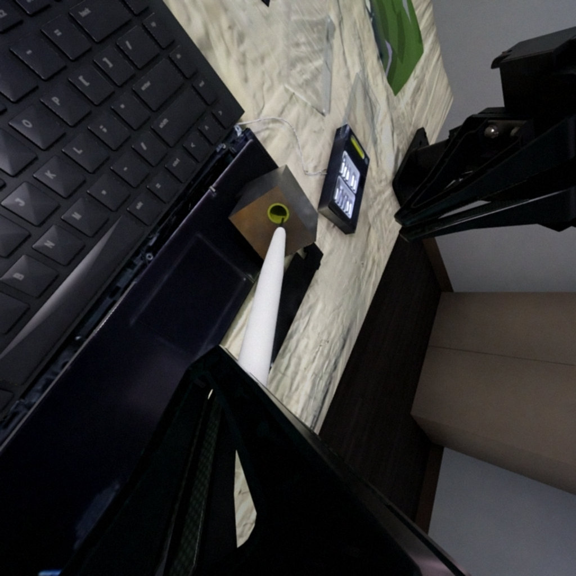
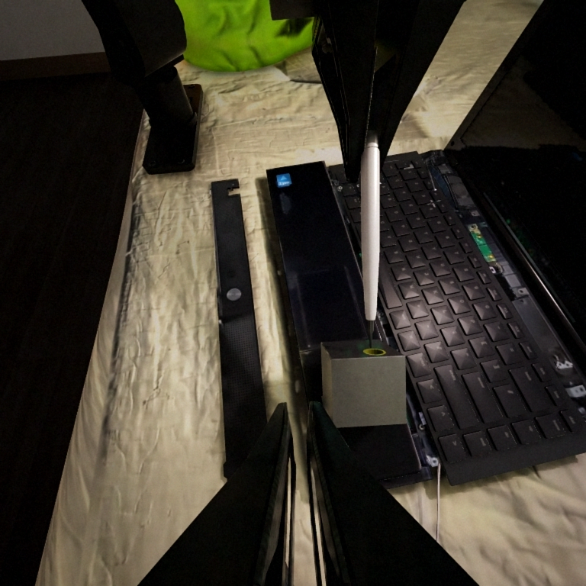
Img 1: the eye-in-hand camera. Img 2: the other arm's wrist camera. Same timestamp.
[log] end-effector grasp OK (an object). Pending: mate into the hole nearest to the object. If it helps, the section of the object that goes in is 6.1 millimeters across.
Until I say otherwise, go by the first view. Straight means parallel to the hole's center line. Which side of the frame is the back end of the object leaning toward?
Right
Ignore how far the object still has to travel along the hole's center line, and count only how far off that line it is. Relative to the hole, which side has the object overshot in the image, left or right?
Right
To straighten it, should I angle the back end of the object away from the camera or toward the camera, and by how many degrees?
Away from the camera, 3 degrees
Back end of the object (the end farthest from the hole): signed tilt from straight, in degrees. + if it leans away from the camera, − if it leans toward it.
-3°
